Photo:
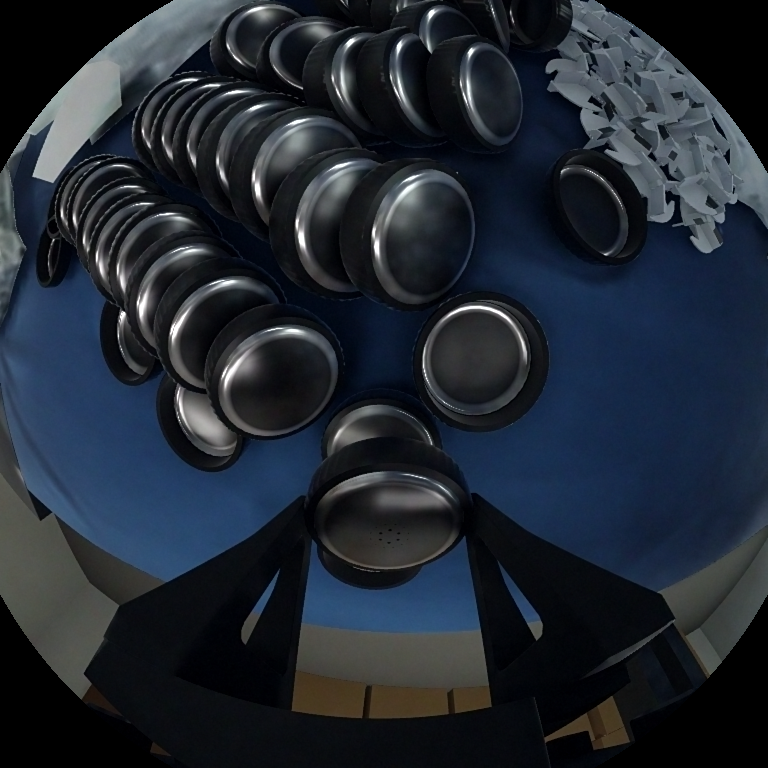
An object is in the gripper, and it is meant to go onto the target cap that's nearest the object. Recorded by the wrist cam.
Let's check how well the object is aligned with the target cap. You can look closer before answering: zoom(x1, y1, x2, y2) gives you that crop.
zoom(240, 380, 470, 610)
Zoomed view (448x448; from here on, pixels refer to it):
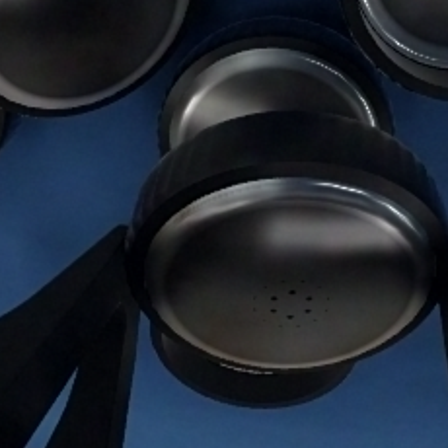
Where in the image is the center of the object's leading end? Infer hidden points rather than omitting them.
[288, 237]
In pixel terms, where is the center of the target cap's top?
[273, 156]
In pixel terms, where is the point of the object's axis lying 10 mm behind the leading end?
[290, 277]
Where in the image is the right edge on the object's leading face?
[437, 238]
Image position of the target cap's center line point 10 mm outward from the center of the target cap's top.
[270, 178]
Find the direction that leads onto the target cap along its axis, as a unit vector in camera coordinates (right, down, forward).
[0.05, -0.24, 0.97]
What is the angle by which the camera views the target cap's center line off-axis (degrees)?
29
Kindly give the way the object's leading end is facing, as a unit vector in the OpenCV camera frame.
[-0.02, -0.37, 0.93]
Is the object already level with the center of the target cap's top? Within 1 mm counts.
no
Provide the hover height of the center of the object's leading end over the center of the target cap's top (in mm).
28
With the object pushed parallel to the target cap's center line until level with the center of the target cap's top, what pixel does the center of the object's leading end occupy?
[293, 165]
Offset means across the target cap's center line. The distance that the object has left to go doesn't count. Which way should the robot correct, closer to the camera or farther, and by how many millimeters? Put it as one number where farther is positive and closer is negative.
-2 mm
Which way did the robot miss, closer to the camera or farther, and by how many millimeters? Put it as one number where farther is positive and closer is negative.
+2 mm
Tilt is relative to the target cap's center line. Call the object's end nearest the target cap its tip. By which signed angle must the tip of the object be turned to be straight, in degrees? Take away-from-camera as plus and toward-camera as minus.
+7°
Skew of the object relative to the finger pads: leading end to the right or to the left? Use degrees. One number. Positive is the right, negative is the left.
-1
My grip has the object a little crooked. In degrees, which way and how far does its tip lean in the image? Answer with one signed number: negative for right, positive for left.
5°
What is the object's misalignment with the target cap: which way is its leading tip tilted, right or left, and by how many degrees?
Left, 5 degrees
